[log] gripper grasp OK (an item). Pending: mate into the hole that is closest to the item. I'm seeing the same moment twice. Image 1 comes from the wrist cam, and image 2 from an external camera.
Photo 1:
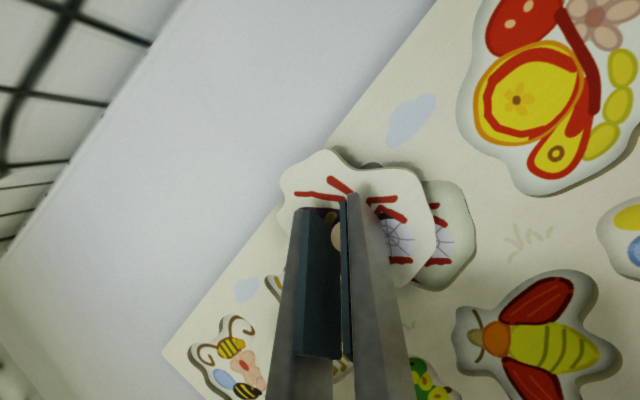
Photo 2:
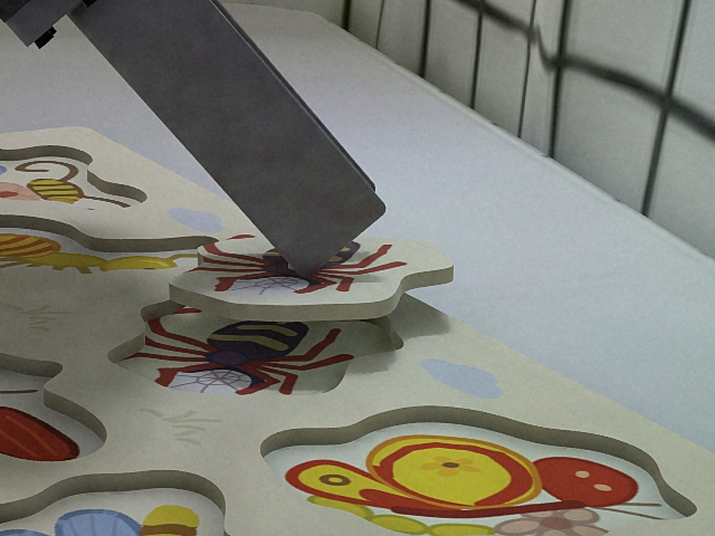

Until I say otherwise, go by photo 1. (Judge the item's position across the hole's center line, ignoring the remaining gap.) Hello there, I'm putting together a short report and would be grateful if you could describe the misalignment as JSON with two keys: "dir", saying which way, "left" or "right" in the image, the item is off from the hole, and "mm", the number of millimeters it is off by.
{"dir": "left", "mm": 17}

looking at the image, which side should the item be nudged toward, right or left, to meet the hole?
right

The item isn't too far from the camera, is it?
No, it isn't.

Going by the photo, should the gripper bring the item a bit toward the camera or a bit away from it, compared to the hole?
A bit away from the camera, 1 mm.

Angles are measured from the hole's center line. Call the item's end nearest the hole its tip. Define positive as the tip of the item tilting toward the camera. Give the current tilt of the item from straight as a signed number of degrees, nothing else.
4

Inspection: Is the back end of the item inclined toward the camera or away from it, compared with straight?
The back end is inclined 4° away from the camera.
